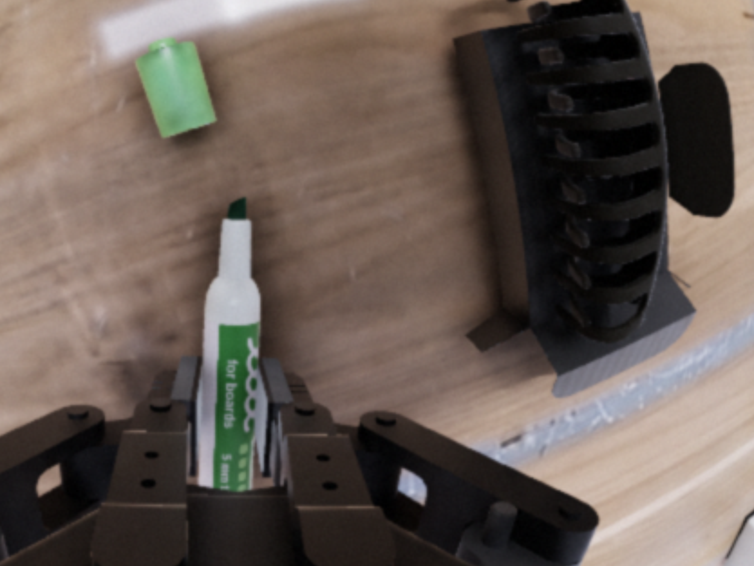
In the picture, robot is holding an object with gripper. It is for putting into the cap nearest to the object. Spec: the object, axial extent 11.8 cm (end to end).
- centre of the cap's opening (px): (189, 129)
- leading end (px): (240, 196)
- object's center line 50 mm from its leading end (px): (233, 366)
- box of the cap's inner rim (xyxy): [172, 124, 205, 134]
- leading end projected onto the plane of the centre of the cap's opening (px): (217, 120)
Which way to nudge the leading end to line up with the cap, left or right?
left
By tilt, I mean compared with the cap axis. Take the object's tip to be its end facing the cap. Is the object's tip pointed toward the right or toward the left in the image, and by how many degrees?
Toward the right, 20°
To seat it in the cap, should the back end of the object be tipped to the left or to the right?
right
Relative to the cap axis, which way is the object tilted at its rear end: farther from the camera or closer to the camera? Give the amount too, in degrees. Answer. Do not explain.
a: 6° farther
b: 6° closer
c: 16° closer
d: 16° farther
b
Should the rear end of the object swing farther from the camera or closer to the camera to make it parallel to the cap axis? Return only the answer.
farther
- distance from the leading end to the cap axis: 8 mm
